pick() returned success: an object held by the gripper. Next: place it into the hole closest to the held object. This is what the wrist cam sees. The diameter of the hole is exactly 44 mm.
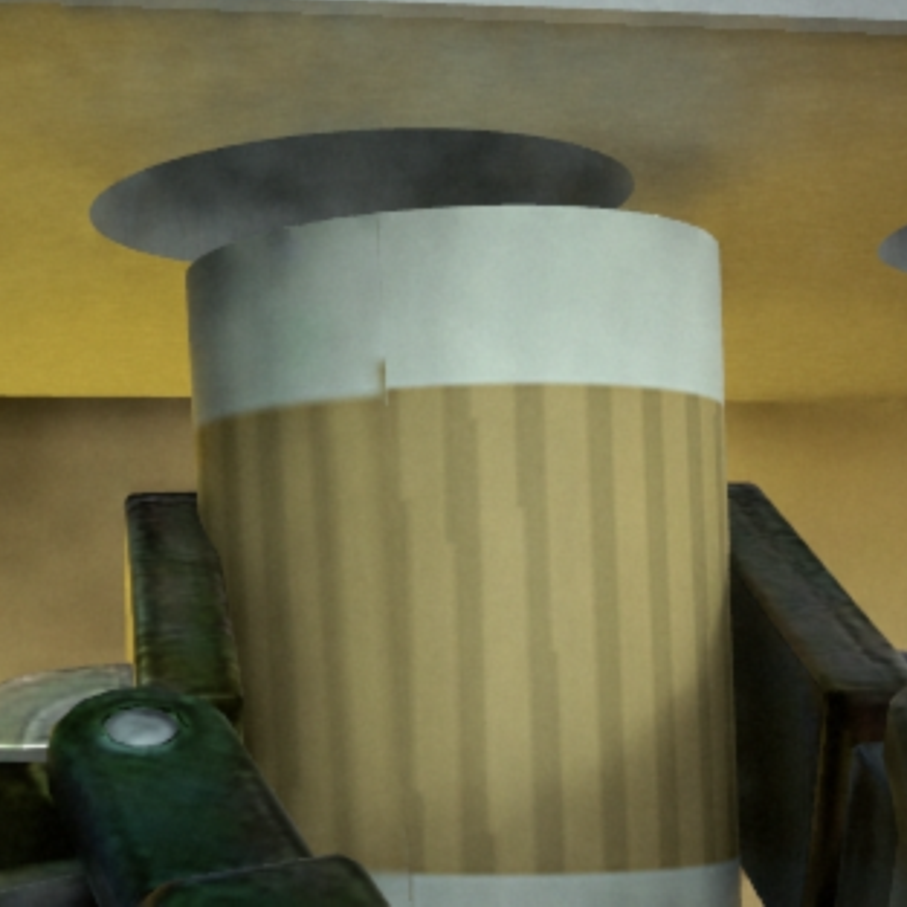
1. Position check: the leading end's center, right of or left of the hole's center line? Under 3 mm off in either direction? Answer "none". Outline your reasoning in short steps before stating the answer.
Leading end at (445, 267), hole at (356, 208)
Gap along the axis ≈ 5.0 mm
Pushed straight in, it lands at (442, 207)
Its miss has a component of 85.9 px right
Scale that way ≈ 12.32 px/mm
Offset = 85.9 / 12.32 = 7.0 mm
=> right
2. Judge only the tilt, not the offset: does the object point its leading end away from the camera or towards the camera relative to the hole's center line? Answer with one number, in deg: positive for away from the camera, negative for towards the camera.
-1
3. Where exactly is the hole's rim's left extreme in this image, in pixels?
(92, 225)
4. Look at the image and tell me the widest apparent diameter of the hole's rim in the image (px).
546 px
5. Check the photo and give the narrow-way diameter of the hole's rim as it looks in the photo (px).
138 px
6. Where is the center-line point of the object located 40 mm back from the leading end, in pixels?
(467, 762)
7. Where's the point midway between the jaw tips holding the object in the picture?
(435, 588)
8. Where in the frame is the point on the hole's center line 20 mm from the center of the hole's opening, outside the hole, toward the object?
(367, 448)
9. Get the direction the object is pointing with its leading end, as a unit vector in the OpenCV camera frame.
[-0.01, -0.99, 0.15]
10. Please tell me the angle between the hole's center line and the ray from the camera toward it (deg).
75°
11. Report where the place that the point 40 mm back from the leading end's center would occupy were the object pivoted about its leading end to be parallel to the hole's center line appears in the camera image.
(471, 762)
